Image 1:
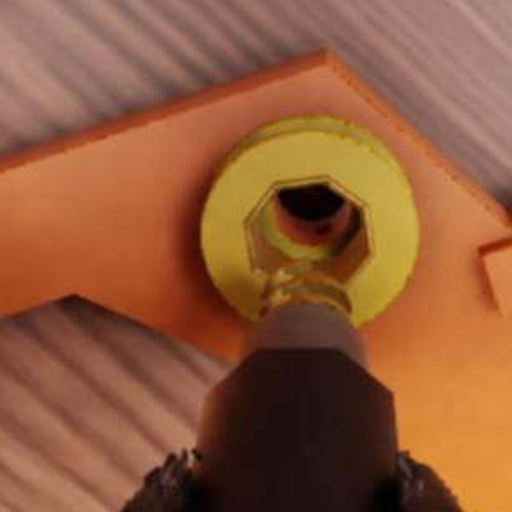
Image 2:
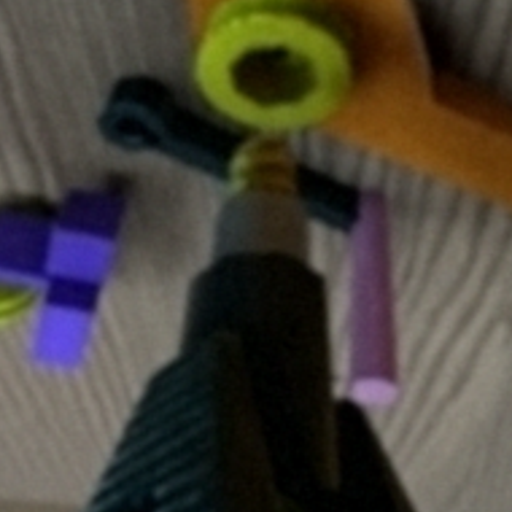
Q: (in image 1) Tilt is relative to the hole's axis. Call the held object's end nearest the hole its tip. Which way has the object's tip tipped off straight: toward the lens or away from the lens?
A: Toward the lens, by 7°.
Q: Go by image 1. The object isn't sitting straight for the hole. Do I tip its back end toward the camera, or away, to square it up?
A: Toward
